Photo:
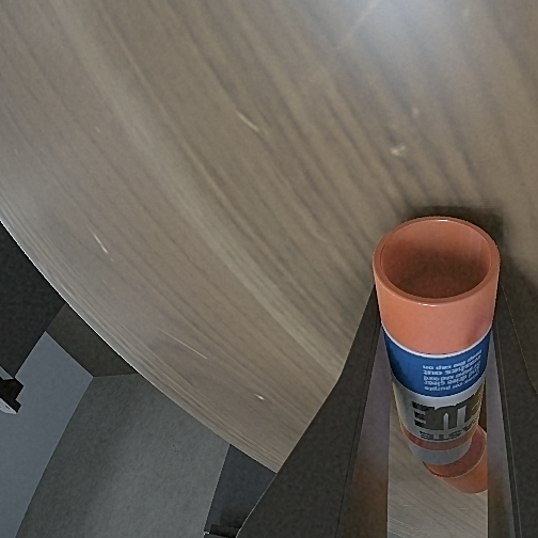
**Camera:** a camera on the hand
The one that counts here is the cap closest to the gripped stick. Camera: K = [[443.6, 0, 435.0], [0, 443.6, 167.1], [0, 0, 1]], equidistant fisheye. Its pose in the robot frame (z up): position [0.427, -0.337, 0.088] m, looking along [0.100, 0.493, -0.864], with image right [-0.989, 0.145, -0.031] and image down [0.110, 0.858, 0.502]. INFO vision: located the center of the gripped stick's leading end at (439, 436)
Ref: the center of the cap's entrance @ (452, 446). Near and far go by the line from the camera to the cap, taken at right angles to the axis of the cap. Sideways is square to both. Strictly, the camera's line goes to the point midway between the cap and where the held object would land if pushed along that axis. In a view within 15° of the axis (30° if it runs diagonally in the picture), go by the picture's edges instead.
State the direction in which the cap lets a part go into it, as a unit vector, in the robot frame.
[-0.29, 0.96, 0.00]

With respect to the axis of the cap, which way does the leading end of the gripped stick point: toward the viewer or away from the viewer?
Away

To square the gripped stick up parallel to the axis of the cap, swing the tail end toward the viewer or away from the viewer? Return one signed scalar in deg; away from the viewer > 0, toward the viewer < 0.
19

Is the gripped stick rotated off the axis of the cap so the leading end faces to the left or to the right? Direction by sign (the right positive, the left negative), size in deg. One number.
-16

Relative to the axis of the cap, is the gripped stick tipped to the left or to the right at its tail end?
Right

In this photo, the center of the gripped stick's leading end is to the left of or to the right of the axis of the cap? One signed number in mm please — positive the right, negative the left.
0

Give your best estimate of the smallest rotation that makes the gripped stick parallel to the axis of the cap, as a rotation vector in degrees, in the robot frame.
[3, 1, 25]

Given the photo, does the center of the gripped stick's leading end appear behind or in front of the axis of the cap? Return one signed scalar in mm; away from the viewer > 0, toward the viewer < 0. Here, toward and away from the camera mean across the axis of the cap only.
0

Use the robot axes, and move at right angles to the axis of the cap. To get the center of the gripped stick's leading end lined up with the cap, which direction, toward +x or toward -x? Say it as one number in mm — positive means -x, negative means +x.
0
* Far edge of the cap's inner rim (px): (433, 429)
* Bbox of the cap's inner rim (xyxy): [423, 419, 482, 475]
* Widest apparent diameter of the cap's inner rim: 63 px
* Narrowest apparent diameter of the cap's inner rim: 52 px
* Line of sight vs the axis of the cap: 33°
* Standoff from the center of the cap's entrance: 12 mm
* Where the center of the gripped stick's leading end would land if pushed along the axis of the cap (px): (452, 447)
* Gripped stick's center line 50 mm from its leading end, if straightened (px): (368, 369)
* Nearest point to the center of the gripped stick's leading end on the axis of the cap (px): (439, 435)
